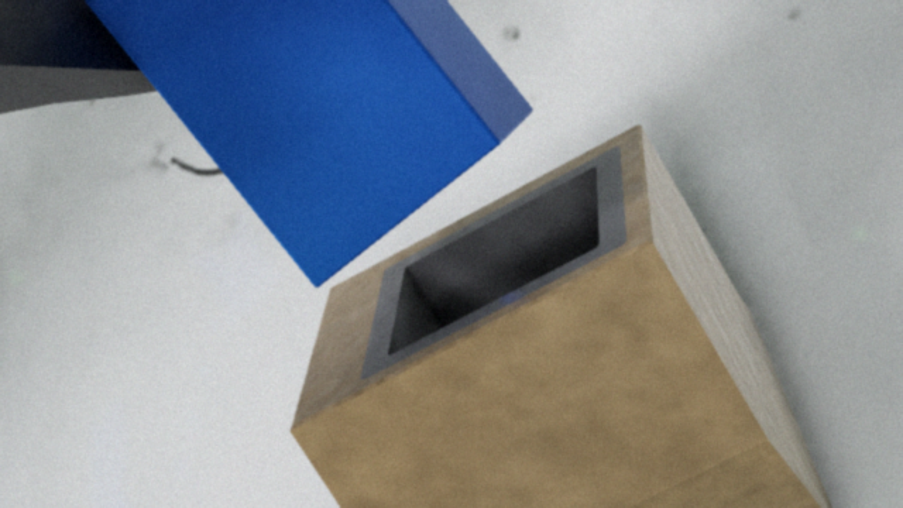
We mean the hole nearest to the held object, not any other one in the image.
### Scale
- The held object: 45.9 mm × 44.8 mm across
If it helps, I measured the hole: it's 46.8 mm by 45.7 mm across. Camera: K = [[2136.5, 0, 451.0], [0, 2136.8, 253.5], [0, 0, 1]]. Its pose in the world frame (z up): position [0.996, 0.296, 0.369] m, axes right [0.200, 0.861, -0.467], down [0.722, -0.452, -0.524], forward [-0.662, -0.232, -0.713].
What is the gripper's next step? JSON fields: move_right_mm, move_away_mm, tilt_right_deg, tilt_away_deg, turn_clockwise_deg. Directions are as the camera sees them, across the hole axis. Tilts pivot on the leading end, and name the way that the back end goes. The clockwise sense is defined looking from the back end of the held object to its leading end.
{"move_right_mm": 4.8, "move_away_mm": 3.6, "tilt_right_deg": 7, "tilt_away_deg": -13, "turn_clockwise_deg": 0}
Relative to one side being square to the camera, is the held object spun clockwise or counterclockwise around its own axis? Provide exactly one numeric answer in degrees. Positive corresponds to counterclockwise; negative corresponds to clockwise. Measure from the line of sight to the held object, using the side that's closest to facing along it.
-14.5
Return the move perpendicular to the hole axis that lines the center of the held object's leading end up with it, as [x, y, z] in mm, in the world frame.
[-4.0, 3.9, -2.3]
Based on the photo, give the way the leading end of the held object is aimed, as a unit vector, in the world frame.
[0.65, 0.17, -0.74]
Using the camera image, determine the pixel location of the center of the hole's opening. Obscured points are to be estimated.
(496, 257)
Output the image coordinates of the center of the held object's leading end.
(429, 196)
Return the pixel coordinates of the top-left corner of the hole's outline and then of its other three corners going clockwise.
(405, 267), (596, 165), (599, 246), (387, 356)
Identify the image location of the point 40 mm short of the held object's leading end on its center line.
(299, 33)
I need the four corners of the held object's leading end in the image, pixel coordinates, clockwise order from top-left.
(314, 290), (366, 242), (535, 109), (500, 143)
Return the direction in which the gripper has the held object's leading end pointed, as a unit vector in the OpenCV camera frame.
[0.62, 0.78, 0.05]
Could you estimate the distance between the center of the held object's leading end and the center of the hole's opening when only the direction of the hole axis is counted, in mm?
19 mm
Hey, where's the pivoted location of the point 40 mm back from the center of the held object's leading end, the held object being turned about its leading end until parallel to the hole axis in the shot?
(321, 20)
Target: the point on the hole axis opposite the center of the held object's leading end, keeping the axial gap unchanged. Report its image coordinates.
(448, 179)
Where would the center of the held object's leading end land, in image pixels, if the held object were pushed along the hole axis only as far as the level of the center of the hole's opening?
(477, 274)
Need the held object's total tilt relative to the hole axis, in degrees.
15.1°
